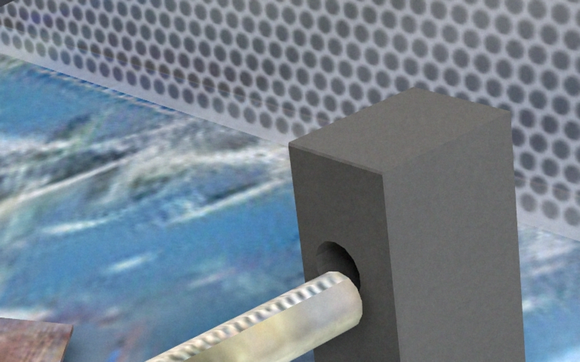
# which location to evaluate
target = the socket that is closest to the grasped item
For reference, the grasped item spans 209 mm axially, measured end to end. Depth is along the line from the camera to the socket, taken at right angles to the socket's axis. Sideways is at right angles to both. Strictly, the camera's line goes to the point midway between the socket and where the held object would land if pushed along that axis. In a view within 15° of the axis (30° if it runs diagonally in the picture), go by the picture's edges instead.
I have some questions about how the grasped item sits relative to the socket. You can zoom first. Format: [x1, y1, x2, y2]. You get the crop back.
[190, 132, 420, 362]
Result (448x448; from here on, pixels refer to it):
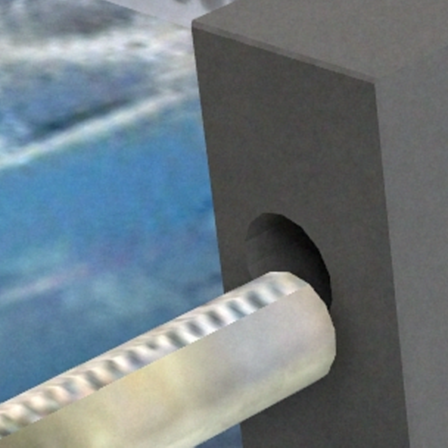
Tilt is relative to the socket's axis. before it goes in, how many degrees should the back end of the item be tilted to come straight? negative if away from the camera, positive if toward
-9°
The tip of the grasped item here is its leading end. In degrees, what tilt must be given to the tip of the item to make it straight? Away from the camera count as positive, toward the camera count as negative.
-9°
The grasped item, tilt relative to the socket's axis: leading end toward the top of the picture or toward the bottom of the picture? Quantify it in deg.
down, 1°
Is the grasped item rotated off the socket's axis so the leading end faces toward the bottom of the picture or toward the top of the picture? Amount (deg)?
down, 1°
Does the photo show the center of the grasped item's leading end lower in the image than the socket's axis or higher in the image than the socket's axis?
lower
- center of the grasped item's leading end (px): [292, 327]
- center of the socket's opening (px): [288, 271]
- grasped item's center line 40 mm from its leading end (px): [113, 418]
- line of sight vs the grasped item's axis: 46°
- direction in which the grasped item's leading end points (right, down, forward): [0.66, -0.27, 0.70]
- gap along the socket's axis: 2.3 mm
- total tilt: 9°
